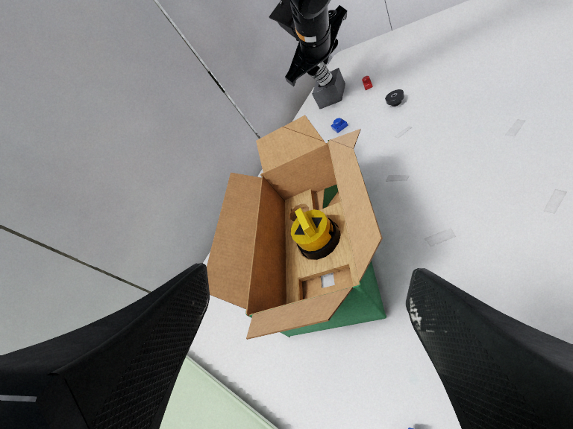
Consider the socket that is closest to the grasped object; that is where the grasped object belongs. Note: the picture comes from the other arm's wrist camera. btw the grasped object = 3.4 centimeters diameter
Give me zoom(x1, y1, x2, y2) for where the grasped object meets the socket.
zoom(280, 30, 380, 130)
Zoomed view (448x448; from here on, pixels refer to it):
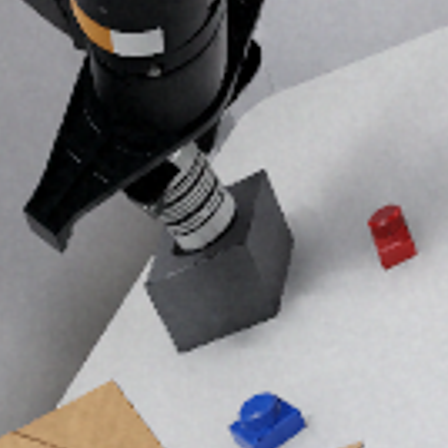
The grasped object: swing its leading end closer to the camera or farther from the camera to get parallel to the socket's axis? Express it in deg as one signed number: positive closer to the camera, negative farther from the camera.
8
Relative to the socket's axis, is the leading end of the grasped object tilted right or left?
right
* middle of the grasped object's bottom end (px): [207, 223]
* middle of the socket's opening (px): [204, 233]
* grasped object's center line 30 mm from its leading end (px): [176, 179]
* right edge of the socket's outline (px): [237, 212]
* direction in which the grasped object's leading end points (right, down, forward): [0.64, 0.40, 0.66]
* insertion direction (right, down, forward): [0.51, 0.57, 0.64]
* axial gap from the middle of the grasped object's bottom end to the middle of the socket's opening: 5.0 mm
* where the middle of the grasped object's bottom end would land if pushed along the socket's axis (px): [211, 232]
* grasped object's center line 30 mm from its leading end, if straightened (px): [183, 170]
